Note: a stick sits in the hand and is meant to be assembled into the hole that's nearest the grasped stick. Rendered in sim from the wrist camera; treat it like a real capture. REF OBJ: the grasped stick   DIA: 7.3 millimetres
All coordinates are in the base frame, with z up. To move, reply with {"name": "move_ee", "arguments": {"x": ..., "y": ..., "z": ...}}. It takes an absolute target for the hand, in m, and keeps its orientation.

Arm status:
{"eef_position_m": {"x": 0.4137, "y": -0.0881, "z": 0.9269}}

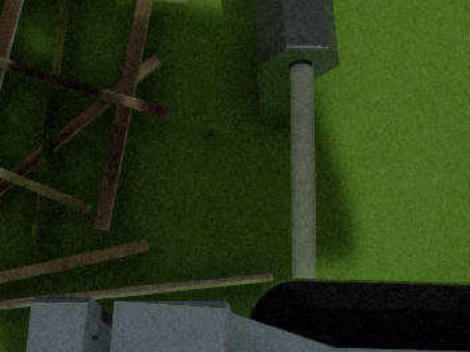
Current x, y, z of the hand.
{"x": 0.4137, "y": -0.0881, "z": 0.9269}
